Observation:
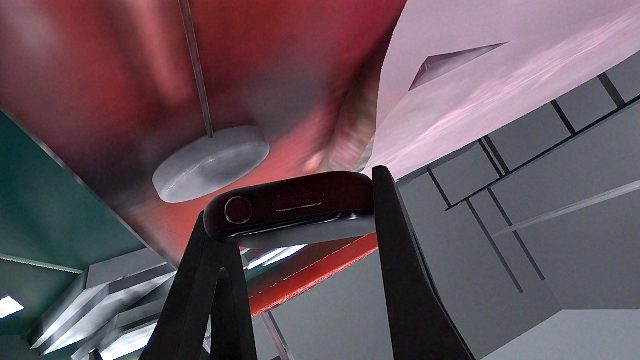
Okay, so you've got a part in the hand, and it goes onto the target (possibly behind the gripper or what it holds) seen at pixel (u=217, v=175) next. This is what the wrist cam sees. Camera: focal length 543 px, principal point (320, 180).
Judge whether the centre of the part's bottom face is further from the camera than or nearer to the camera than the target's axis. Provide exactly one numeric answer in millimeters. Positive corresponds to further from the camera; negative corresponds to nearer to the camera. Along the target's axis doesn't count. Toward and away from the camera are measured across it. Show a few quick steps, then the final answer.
Leading end at (299, 191), target at (217, 175)
Gap along the axis ≈ 12.3 mm
Pushed straight on, it lands at (278, 150)
Its miss has a component of 5.5 px further from the camera
Scale that way ≈ 1.0 px/mm
Offset = 5.5 / 1.0 = 5.5 mm
Answer: 5.5
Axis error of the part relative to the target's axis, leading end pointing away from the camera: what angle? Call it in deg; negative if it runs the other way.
3
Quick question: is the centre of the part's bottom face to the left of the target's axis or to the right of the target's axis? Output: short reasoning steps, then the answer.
Leading end at (299, 191), target at (217, 175)
Gap along the axis ≈ 12.3 mm
Pushed straight on, it lands at (278, 150)
Its miss has a component of 64.5 px to the right
Scale that way ≈ 3.9 px/mm
Offset = 64.5 / 3.9 = 16.5 mm
Answer: right
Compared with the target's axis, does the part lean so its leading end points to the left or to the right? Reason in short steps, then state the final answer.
Leading end at (299, 191)
10 mm back along its center line: (303, 229)
If it were straight, that would be at (317, 225)
The difference has a component of 14.2 px to the left
At about 3.9 px/mm, that's 14.2 / 3.9 = 3.6 mm
Its back end leans asin(3.6 / 10) = 21° that way, so its leading end points to the right
Answer: right
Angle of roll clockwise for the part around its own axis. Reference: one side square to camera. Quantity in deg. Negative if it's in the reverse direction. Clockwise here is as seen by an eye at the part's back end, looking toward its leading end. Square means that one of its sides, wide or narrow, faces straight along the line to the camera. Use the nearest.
-17
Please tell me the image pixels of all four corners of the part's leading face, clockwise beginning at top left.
(197, 192), (359, 161), (386, 190), (256, 213)
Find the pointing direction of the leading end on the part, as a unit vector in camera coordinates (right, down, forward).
[-0.12, -0.97, 0.23]
